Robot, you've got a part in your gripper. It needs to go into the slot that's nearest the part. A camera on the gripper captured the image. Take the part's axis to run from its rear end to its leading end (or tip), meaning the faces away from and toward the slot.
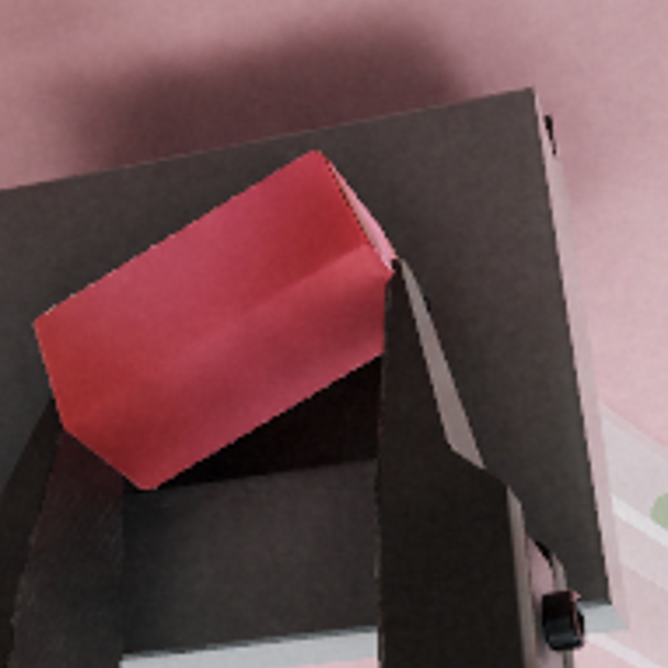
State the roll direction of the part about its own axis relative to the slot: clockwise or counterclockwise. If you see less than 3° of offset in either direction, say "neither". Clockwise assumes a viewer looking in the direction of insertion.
Counterclockwise
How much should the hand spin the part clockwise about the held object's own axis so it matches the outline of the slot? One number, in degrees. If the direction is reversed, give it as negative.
22
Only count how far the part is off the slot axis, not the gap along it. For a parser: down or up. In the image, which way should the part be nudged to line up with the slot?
down
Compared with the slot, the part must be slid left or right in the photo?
Left
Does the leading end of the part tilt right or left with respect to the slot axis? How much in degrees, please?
Right, 7°
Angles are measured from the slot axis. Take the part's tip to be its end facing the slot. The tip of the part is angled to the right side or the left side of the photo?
It is angled to the right side.
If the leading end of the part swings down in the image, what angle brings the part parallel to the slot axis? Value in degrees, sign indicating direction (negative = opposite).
-8
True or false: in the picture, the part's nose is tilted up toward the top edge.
False
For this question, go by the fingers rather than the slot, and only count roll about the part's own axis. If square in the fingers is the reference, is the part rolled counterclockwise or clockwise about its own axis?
Counterclockwise
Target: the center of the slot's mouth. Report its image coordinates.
(261, 392)
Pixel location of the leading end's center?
(267, 360)
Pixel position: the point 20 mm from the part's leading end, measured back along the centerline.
(190, 286)
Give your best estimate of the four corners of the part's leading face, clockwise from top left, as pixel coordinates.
(113, 392), (383, 229), (434, 325), (146, 496)
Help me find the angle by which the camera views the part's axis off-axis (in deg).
36°
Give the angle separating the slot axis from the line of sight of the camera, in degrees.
24°
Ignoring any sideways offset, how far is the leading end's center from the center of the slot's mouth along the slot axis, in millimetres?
6.7 mm
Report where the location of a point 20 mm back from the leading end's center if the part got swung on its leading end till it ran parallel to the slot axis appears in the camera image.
(209, 307)
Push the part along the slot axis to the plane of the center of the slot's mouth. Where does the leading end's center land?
(284, 375)
